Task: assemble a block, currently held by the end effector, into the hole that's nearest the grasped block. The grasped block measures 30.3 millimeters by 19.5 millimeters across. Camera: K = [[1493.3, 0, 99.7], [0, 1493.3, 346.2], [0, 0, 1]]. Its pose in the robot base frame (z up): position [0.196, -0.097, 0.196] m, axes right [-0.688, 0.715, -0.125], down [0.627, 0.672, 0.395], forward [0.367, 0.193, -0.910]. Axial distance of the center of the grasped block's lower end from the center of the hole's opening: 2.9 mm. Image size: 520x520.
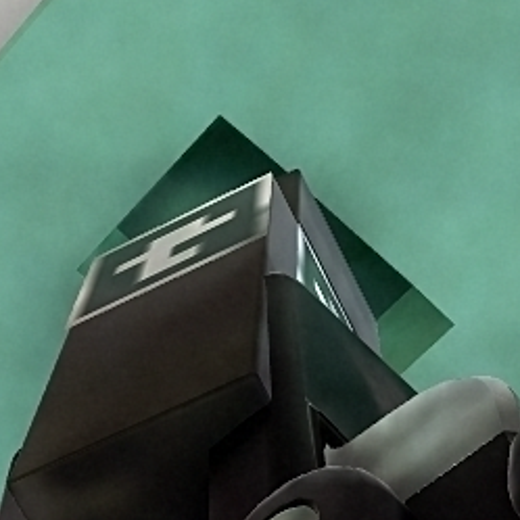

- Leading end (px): (257,284)
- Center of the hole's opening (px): (263,297)
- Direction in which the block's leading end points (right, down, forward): [0.13, -0.37, 0.92]
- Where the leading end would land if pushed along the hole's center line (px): (258,275)
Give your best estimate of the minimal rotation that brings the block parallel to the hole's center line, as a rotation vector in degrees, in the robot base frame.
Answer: [-1, 1, 0]
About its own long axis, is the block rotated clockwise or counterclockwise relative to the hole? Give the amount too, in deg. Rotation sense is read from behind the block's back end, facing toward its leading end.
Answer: 21° clockwise
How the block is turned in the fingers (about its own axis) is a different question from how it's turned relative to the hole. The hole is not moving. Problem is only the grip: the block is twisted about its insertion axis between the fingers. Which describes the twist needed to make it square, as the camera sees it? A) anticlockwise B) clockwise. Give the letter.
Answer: A
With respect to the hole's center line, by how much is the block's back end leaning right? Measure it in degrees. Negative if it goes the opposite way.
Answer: 0
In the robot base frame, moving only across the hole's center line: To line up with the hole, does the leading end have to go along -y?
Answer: No
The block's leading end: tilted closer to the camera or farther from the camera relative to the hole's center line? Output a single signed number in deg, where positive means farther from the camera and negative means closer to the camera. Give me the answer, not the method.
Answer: 2
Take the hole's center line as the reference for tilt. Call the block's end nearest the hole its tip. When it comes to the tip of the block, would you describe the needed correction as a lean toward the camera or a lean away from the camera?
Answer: Toward
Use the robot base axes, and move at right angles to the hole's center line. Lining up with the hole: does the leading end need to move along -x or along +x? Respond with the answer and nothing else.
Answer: +x
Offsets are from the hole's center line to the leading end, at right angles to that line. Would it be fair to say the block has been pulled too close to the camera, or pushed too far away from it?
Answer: pulled
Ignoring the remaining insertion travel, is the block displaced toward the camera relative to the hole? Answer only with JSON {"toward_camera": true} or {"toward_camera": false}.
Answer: {"toward_camera": true}
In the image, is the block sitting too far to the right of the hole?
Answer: No
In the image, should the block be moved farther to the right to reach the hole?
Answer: Yes
